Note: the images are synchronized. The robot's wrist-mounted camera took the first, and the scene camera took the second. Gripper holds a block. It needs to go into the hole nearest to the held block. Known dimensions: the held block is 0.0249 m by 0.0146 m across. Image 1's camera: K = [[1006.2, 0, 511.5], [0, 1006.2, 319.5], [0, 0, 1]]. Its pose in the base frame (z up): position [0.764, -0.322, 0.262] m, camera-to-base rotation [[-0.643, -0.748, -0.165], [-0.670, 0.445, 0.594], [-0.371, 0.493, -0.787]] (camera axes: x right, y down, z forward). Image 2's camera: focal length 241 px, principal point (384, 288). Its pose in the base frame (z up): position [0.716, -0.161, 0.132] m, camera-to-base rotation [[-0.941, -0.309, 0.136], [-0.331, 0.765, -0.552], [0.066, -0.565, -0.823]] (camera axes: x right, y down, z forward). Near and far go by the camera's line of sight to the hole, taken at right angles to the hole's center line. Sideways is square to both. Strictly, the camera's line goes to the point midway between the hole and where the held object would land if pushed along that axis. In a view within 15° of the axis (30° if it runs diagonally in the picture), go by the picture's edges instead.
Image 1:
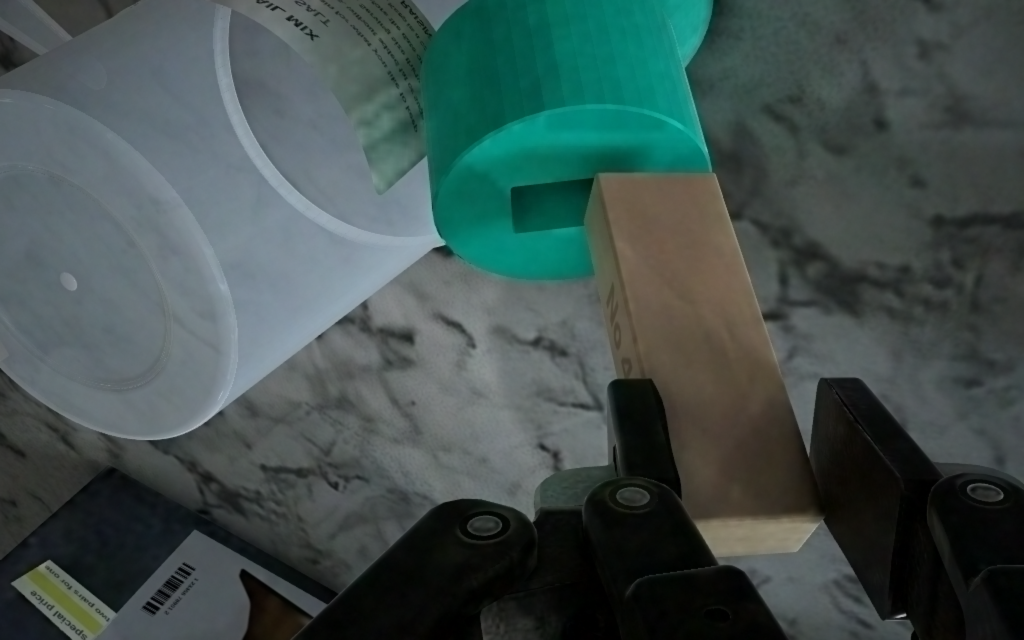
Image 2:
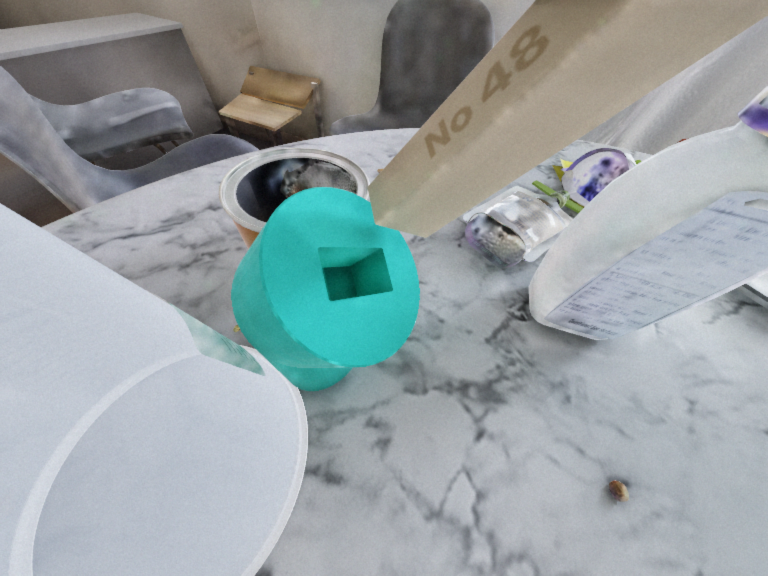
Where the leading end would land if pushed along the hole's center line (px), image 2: (376, 229)
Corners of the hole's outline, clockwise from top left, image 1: (510, 187), (637, 172), (631, 220), (512, 233)
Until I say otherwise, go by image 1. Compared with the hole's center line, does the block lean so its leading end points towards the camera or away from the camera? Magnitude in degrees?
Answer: Away, 5°
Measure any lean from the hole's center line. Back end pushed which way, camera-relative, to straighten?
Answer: Away from the camera.
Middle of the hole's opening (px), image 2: (359, 271)
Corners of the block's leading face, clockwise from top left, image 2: (366, 186), (417, 206), (426, 238), (374, 225)
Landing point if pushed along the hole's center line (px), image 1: (637, 150)
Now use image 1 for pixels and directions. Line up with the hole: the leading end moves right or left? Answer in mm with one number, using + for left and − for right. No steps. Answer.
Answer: 16
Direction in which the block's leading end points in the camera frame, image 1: [-0.12, -0.80, 0.59]
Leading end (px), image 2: (398, 214)
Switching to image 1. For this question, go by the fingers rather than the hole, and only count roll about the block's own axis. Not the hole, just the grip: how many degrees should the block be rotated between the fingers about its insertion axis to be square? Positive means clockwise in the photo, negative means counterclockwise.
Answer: -7°
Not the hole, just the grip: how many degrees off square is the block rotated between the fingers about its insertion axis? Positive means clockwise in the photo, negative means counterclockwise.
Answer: 7°
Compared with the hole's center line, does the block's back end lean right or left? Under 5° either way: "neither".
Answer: neither
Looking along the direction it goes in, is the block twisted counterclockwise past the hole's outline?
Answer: No.
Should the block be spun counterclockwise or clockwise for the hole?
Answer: Counterclockwise
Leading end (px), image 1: (647, 196)
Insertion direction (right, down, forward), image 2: [-0.64, 0.24, 0.72]
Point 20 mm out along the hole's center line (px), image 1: (586, 278)
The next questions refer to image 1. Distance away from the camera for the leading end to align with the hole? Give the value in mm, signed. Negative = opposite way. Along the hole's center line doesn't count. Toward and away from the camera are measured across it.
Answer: 14
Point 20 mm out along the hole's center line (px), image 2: (399, 250)
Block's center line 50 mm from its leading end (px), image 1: (703, 403)
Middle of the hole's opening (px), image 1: (573, 204)
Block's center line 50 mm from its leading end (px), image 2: (558, 80)
